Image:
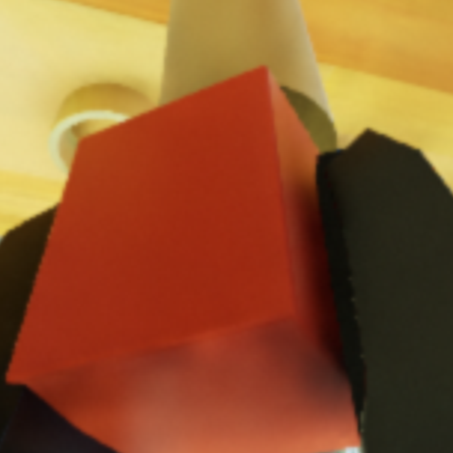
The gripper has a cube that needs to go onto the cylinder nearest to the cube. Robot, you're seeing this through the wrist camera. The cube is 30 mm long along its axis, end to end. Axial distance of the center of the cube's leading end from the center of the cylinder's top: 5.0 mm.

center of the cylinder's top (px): (245, 151)
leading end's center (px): (217, 166)
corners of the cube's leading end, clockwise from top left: (77, 136), (265, 60), (346, 194), (182, 245)
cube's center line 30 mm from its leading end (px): (217, 411)
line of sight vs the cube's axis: 50°
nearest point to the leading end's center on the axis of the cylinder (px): (247, 177)
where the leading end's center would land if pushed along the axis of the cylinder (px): (217, 140)

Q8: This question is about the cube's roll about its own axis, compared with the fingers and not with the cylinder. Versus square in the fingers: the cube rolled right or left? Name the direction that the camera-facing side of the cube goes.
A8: left

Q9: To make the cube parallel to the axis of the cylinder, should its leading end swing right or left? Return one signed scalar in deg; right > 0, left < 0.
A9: -1

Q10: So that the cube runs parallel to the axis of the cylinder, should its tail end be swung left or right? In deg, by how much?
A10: right, 1°

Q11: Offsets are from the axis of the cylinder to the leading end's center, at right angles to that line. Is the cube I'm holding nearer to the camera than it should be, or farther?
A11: It's nearer than it should be.

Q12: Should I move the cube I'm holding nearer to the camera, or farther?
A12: I should move it farther.
